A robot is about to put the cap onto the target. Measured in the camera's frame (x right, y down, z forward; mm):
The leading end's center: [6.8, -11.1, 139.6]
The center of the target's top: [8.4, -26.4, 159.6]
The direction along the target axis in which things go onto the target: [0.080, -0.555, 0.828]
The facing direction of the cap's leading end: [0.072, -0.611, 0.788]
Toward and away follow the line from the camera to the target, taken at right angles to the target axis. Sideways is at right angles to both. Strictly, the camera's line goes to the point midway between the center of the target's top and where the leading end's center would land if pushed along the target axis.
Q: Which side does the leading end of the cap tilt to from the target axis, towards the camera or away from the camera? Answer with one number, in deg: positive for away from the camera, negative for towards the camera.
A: -4
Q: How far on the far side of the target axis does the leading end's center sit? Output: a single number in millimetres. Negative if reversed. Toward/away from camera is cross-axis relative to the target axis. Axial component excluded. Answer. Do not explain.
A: 1.6
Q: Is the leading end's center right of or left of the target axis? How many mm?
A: Right, 0.5 mm
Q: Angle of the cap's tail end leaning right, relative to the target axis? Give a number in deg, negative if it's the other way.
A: 1
